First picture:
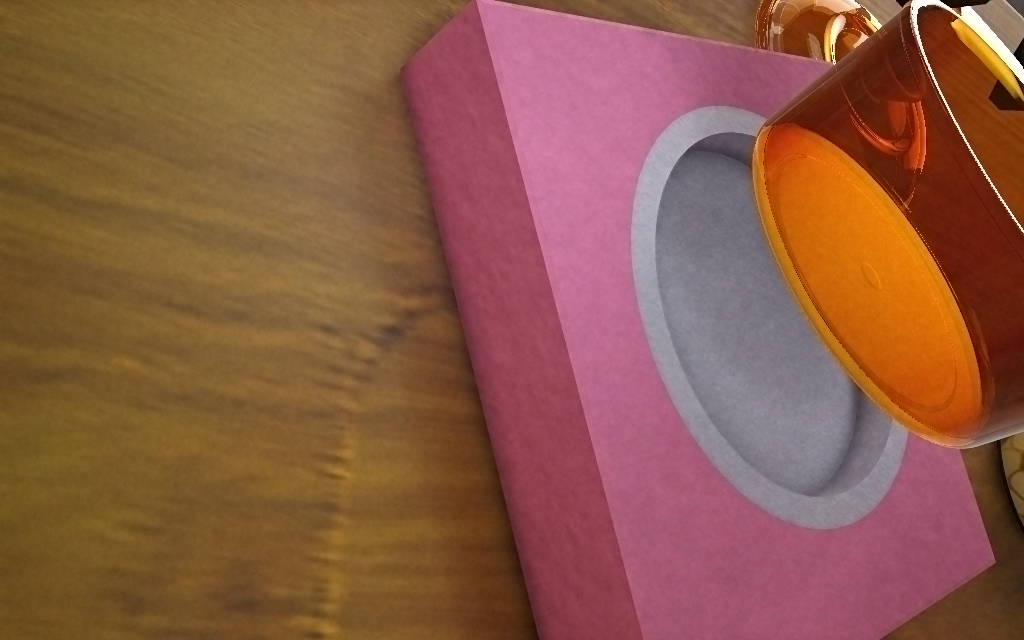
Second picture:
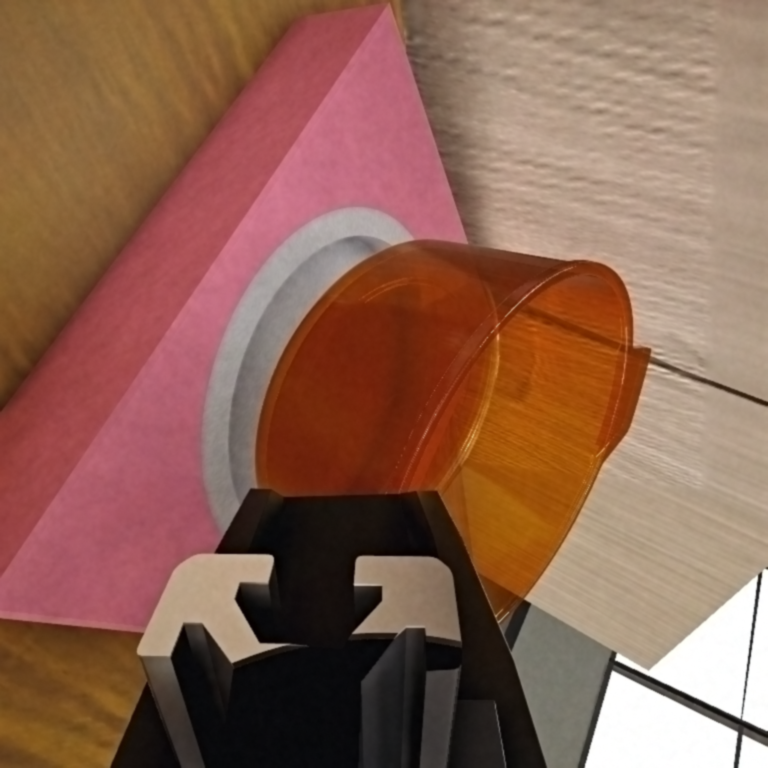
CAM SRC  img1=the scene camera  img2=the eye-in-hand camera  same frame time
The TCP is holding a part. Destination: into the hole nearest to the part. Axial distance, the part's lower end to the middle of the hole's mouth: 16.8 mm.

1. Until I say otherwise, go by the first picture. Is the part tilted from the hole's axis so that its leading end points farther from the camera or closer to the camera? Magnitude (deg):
closer, 7°
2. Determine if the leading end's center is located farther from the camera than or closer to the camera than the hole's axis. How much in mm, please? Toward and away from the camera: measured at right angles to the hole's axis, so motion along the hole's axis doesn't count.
farther, 7 mm
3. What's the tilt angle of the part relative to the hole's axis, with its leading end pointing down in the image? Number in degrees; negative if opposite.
10
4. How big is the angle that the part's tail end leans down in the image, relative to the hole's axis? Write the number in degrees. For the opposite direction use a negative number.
-10
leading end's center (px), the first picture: (868, 276)
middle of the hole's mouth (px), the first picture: (788, 306)
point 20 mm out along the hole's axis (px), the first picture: (868, 279)
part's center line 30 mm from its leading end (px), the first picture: (1004, 202)
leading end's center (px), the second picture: (393, 406)
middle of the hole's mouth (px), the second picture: (351, 396)
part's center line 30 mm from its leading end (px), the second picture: (495, 459)
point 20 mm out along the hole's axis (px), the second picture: (414, 416)
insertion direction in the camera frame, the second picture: [-0.83, -0.24, 0.50]
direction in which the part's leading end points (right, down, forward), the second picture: [-0.70, -0.34, 0.63]
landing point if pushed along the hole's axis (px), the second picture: (339, 389)
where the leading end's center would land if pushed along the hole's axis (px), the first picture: (802, 299)
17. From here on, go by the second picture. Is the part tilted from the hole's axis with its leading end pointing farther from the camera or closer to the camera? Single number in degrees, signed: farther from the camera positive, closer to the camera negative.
9
